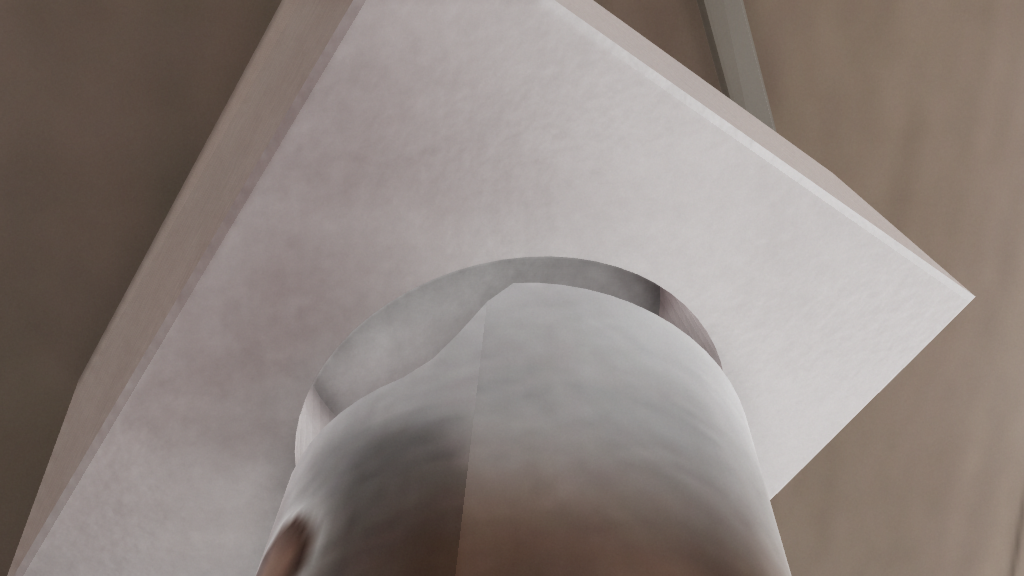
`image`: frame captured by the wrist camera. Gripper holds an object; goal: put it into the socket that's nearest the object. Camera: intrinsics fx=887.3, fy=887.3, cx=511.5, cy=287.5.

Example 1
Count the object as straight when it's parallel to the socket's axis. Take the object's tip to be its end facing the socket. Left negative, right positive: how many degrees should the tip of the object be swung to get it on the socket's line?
-12.3°

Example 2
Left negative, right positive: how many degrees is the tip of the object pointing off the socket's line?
12.3°

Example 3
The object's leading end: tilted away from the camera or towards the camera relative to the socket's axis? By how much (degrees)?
away, 3.4 deg

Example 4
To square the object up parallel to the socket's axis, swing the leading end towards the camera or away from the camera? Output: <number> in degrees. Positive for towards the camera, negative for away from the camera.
3.4

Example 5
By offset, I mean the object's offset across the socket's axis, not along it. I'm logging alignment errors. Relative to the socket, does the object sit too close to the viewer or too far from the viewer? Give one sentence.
It sits too close to the viewer.
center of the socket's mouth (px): (518, 445)
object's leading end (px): (528, 469)
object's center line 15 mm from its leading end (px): (525, 549)
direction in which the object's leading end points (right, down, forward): [0.04, -0.52, 0.85]
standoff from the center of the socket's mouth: 9.1 mm
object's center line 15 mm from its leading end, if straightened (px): (550, 548)
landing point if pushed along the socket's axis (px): (516, 428)
